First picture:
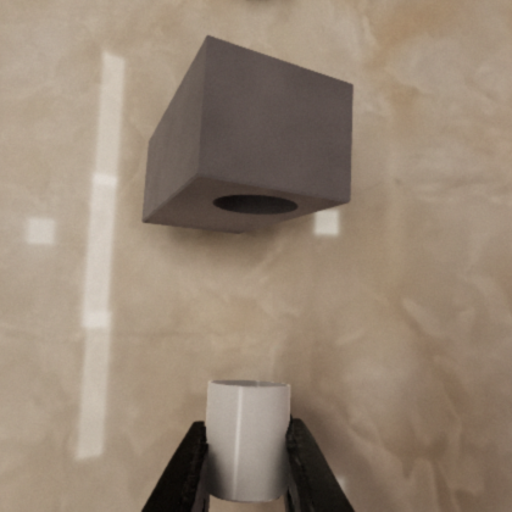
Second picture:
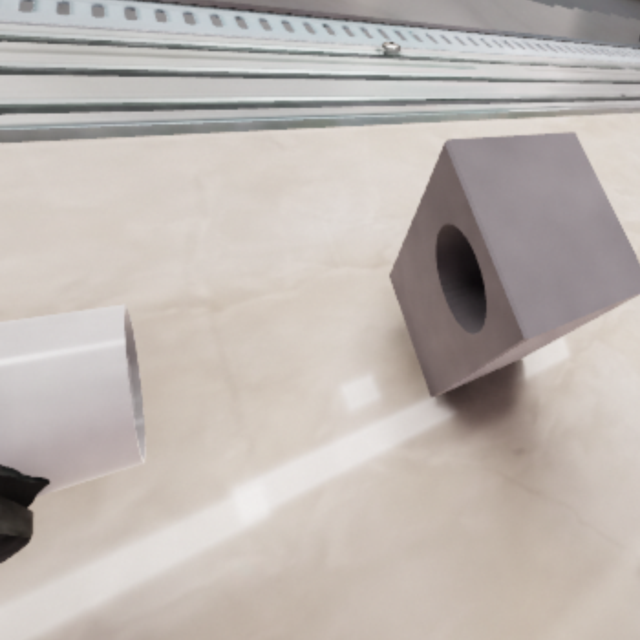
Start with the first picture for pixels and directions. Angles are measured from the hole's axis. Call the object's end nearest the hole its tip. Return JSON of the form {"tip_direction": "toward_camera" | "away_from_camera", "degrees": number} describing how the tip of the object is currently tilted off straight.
{"tip_direction": "away_from_camera", "degrees": 9}
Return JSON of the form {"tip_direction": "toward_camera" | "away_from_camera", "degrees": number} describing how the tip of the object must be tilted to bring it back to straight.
{"tip_direction": "toward_camera", "degrees": 9}
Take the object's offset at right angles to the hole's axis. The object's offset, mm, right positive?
0.7 mm
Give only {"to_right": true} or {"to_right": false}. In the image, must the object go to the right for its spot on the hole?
{"to_right": false}
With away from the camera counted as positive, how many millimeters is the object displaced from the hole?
1.5 mm
